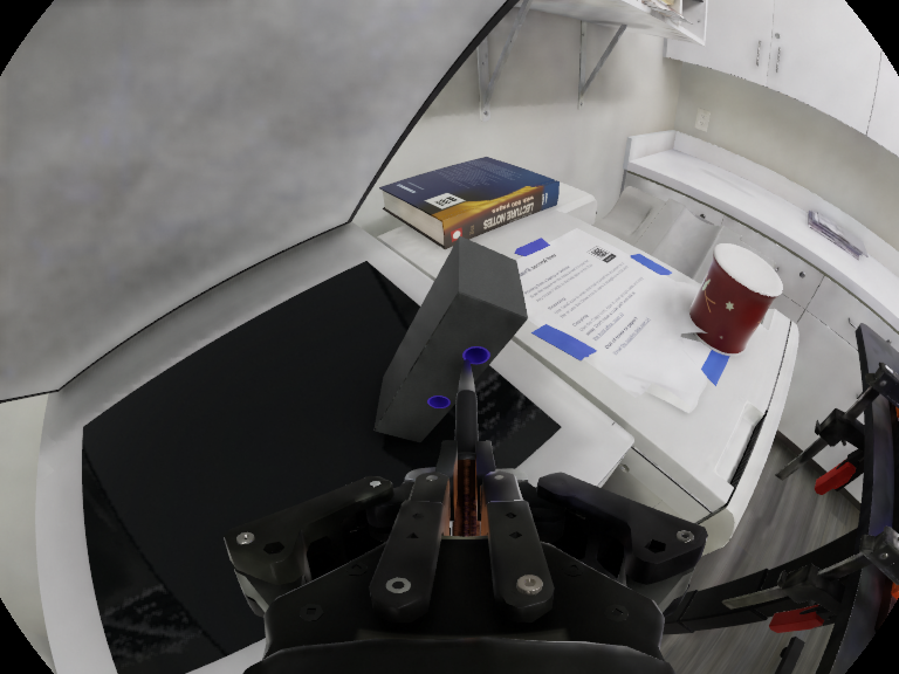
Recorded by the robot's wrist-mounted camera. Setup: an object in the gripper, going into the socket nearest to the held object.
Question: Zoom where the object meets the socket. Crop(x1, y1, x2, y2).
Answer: crop(410, 310, 530, 430)
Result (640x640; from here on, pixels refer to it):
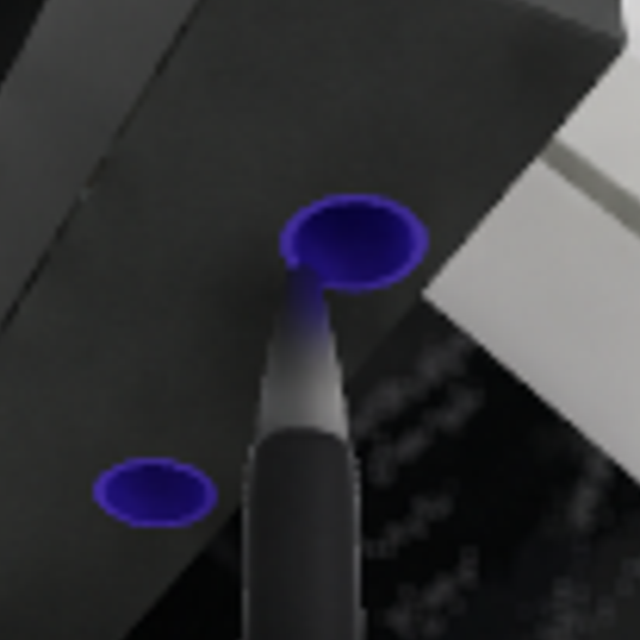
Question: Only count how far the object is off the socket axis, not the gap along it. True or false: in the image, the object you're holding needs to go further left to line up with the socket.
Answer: False
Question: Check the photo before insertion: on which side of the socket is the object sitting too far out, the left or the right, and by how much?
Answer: The left, 5.2 mm
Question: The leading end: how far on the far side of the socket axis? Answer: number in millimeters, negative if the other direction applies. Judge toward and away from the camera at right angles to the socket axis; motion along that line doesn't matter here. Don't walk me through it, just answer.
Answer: 1.8
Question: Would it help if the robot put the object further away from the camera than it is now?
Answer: No
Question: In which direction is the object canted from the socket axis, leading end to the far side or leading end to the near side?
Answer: near side
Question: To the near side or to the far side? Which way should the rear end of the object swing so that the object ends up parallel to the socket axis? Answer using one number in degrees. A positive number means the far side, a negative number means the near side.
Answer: -10
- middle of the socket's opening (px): (353, 244)
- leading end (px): (301, 274)
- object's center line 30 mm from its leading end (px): (302, 558)
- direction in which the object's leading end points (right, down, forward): [0.02, -0.83, 0.56]
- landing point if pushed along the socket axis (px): (301, 256)
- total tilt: 10°
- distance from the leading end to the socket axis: 5.5 mm
